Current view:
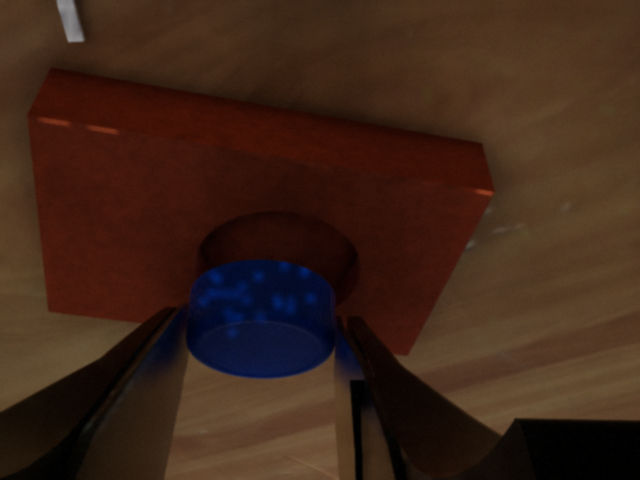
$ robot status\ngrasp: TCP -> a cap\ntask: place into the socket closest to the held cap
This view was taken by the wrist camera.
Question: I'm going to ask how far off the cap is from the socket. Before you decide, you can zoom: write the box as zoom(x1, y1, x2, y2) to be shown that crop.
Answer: zoom(100, 110, 430, 440)
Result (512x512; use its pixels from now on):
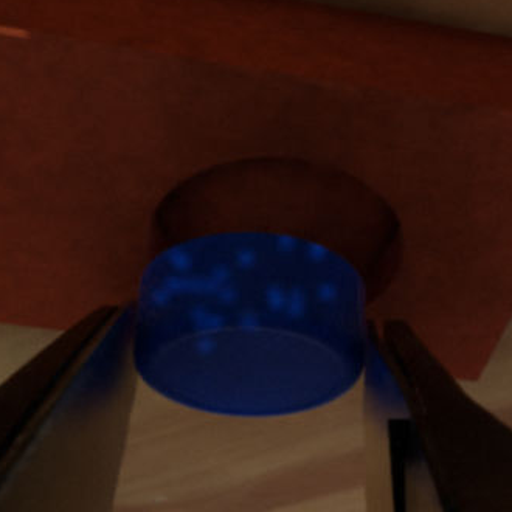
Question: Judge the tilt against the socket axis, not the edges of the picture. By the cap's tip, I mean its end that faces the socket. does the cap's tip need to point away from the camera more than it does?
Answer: yes
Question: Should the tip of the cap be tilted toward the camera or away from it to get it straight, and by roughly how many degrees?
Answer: Away from the camera, 8.7°
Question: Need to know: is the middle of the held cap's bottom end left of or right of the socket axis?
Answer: Left
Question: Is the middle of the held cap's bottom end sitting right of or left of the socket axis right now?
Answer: Left
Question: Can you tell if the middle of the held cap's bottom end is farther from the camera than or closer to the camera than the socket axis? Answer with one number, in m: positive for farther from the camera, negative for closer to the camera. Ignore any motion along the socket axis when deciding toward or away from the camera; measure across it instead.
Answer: 0.000
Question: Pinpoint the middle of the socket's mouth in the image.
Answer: [276, 249]
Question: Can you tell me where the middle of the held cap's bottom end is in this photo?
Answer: [252, 293]
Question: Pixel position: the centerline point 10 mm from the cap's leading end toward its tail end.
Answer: [249, 359]
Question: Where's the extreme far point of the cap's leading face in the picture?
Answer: [250, 345]
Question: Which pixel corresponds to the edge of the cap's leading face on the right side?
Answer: [364, 297]
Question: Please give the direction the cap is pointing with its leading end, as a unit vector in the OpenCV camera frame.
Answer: [-0.01, -0.81, 0.58]
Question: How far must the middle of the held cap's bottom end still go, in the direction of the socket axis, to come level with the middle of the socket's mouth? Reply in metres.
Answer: 0.008 m
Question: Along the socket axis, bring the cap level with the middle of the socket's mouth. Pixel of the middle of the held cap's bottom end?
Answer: [256, 247]
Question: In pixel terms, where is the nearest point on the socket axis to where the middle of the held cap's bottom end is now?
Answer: [274, 295]
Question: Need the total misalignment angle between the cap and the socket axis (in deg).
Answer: 8.8°
